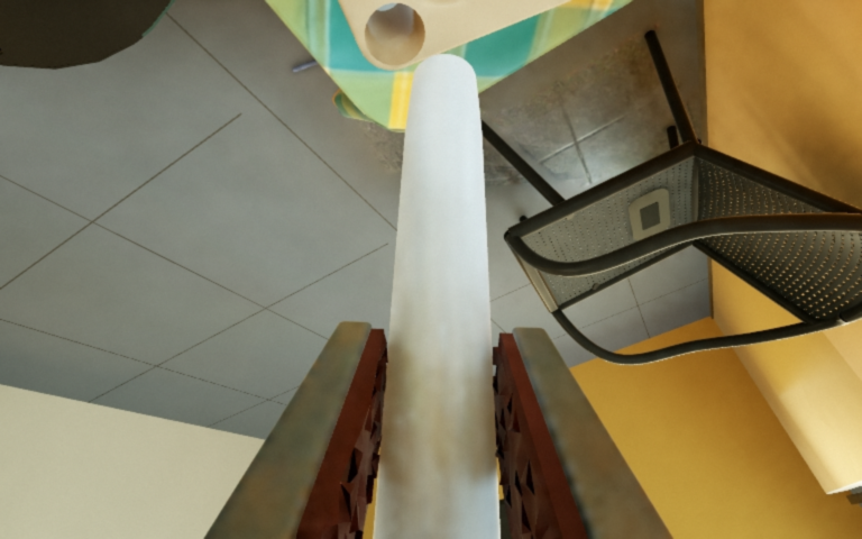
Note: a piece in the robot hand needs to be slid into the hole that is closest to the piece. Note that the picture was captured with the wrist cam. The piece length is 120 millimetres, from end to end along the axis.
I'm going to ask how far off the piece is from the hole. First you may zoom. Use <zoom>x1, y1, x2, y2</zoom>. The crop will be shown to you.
<zoom>280, 0, 640, 360</zoom>
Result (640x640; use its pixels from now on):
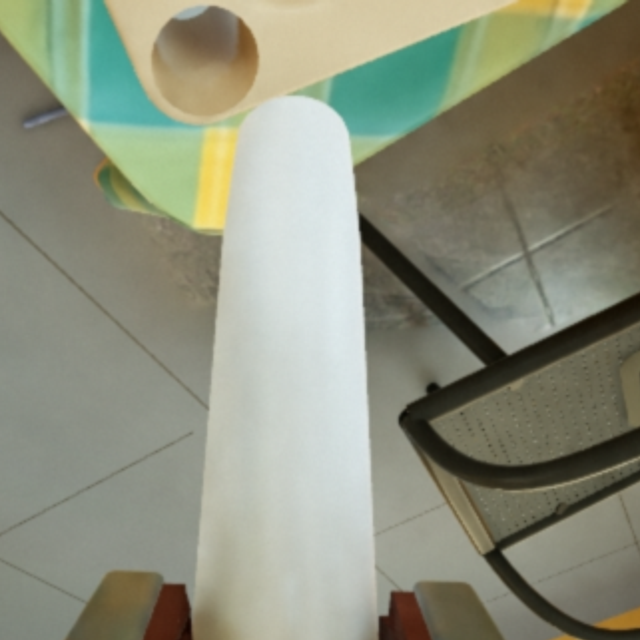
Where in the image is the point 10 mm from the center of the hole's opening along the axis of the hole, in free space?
(214, 96)
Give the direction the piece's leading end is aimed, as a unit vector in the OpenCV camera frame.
[0.03, -0.88, 0.47]
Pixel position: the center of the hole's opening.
(205, 63)
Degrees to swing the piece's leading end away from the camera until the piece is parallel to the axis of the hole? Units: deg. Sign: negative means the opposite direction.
5.2
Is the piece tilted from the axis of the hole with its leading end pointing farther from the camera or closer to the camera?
Closer
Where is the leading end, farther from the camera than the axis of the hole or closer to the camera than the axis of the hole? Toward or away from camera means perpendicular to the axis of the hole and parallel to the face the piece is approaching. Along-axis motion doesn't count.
Farther
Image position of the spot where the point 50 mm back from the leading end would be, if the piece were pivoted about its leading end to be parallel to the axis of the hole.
(393, 422)
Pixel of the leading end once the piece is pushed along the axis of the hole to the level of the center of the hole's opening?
(262, 59)
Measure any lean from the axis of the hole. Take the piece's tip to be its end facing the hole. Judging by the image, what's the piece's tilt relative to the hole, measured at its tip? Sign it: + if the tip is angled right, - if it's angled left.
13.5°
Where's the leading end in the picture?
(292, 143)
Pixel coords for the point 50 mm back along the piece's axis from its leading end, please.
(287, 470)
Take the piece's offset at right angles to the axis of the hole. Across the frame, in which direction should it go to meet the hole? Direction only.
left
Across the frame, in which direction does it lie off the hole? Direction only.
right
